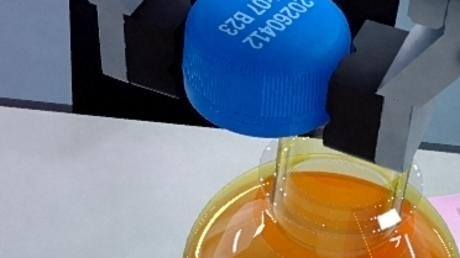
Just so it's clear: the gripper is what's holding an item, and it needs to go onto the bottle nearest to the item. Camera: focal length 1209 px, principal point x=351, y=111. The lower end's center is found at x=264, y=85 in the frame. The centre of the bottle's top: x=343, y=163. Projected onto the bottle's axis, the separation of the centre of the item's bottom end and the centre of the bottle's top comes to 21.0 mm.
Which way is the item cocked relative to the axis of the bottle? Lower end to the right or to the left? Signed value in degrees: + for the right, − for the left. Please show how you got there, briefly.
Lower end at x=264, y=85
10 mm back along its center line: x=268, y=40
If it were straight, that would be at x=269, y=40
The difference has a component of 1.2 px to the left
At about 5.94 px/mm, that's 1.2 / 5.94 = 0.2 mm
Its back end leans asin(0.2 / 10) = 1° that way, so its lower end points to the right
Final answer: 1
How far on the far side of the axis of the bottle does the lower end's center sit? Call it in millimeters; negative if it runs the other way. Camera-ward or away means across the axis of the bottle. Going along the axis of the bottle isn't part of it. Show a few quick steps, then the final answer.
Lower end at x=264, y=85, bottle at x=343, y=163
Gap along the axis ≈ 21.0 mm
Pushed straight on, it lands at x=255, y=171
Its miss has a component of 20.1 px nearer to the camera
Scale that way ≈ 3.68 px/mm
Offset = 20.1 / 3.68 = 5.5 mm
Final answer: -5.5
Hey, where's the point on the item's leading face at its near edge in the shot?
x=254, y=139
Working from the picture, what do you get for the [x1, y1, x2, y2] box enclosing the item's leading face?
[183, 36, 344, 140]
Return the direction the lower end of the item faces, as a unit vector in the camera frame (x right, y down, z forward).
[-0.11, 0.75, 0.66]
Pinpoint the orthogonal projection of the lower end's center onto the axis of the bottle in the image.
x=357, y=78
